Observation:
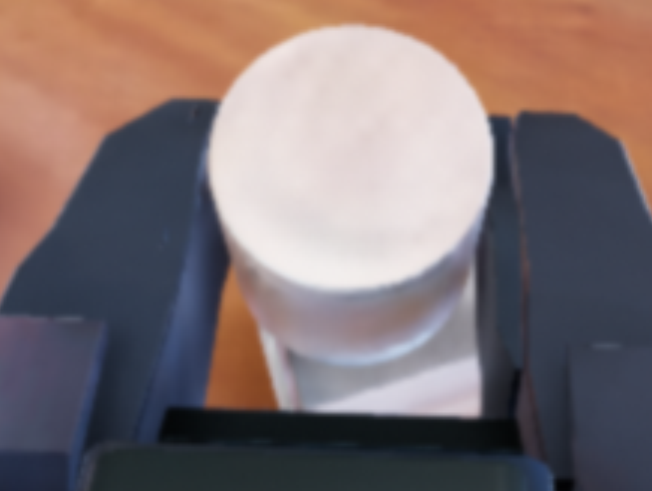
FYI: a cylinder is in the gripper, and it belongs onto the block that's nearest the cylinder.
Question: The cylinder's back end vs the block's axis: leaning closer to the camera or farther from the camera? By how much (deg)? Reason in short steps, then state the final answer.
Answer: If it were straight, the cylinder would be seen about 28° from end-on
It's seen about 19° from end-on
Its back end leans 28 - 19 = 9° closer to the camera, so its leading end points farther from the camera
=> closer, 9°
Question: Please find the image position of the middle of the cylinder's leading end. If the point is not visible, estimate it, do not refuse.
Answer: (352, 244)
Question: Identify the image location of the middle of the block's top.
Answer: (386, 267)
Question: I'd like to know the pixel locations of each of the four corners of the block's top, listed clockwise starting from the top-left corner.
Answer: (242, 204), (458, 143), (542, 336), (301, 415)
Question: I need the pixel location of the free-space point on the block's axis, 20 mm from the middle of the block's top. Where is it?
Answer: (390, 188)
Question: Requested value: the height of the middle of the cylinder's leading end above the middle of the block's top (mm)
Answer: 7.3 mm
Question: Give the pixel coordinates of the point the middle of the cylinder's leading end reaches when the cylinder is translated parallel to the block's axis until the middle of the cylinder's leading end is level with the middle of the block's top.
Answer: (352, 271)
